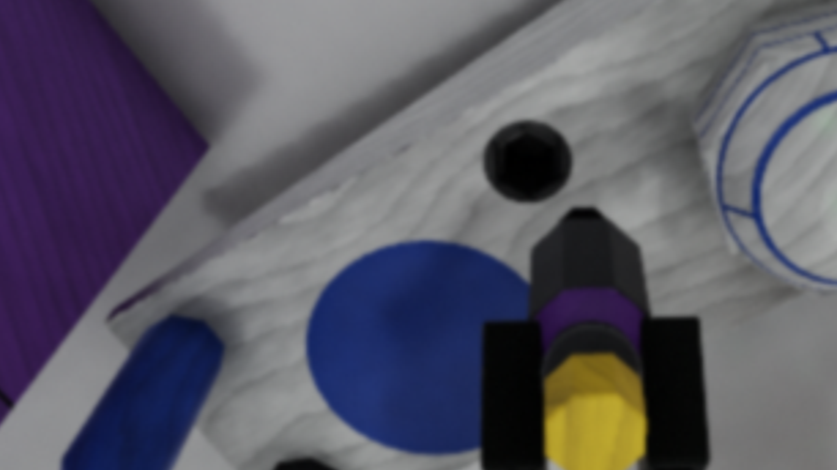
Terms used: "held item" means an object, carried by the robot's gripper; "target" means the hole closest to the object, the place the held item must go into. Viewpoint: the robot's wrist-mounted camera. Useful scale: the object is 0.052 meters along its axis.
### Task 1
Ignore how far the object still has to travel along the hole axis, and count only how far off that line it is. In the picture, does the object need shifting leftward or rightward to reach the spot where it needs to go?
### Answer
It needs shifting leftward.

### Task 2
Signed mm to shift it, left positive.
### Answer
8.1 mm

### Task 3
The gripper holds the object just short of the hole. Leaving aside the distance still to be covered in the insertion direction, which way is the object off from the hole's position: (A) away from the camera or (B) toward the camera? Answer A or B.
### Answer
A
